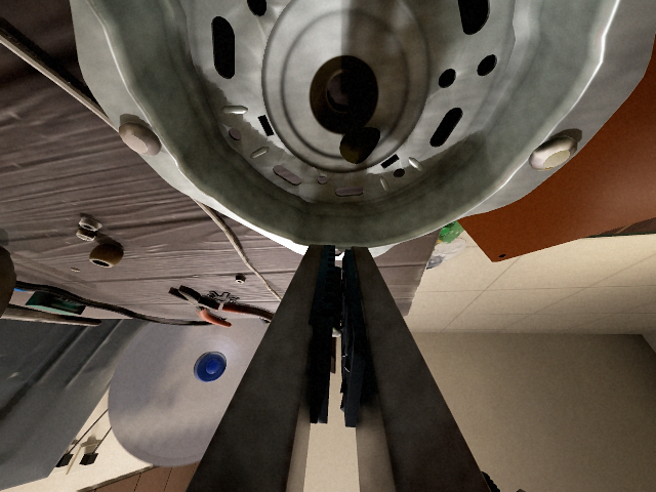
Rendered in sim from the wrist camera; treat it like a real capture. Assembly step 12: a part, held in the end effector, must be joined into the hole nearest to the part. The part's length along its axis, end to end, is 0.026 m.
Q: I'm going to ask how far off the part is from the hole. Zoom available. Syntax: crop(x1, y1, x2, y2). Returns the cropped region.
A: crop(270, 240, 410, 380)
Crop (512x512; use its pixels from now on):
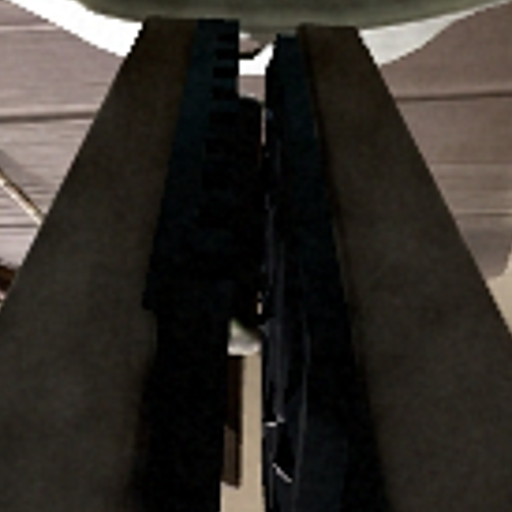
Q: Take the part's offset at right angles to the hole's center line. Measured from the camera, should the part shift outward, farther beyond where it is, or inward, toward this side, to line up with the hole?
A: Inward
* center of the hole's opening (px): (242, 49)
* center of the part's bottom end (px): (245, 98)
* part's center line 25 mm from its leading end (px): (235, 337)
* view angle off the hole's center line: 57.9°
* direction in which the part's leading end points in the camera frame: [0.06, -0.85, 0.53]
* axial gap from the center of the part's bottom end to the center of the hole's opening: 4.7 mm
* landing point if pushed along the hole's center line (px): (246, 63)
